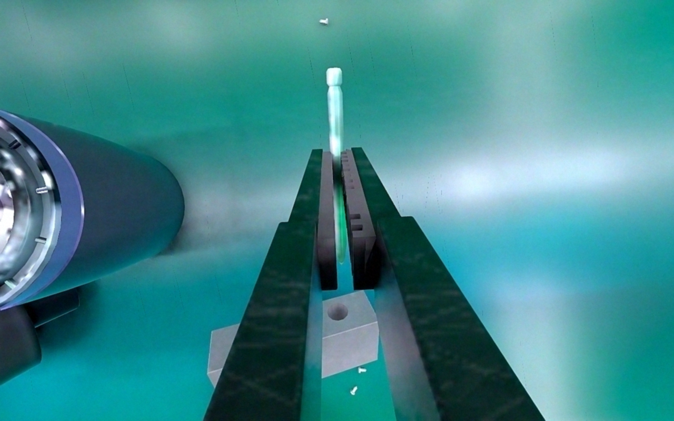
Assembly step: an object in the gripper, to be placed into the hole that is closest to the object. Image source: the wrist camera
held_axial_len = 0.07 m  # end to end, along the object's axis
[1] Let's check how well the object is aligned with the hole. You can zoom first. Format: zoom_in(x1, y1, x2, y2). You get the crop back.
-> zoom_in(240, 160, 420, 340)
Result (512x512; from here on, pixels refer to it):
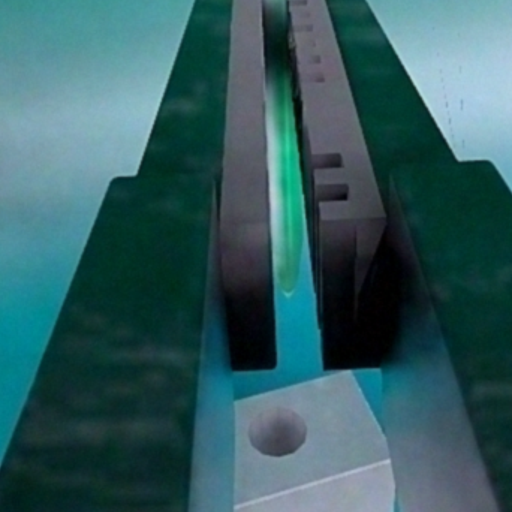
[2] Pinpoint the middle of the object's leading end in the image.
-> (288, 300)
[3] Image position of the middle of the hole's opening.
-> (277, 431)
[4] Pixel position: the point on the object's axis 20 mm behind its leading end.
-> (283, 168)
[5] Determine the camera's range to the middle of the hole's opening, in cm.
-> 13.1 cm
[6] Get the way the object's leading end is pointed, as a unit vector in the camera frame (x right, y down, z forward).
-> [0.04, 0.94, 0.35]
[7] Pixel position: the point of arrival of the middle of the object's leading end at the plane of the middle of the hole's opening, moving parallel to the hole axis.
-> (294, 433)
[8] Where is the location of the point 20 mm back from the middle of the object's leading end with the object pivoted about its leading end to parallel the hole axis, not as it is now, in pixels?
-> (283, 181)
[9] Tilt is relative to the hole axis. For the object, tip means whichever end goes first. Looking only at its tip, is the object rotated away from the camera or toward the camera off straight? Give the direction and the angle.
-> Toward the camera, 10°
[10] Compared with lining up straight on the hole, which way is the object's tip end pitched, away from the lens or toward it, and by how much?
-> Toward the lens, 10°
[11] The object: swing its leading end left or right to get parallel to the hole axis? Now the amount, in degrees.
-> 0°
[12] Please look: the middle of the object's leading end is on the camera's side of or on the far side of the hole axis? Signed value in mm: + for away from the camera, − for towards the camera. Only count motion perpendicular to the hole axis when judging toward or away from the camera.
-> -0.7
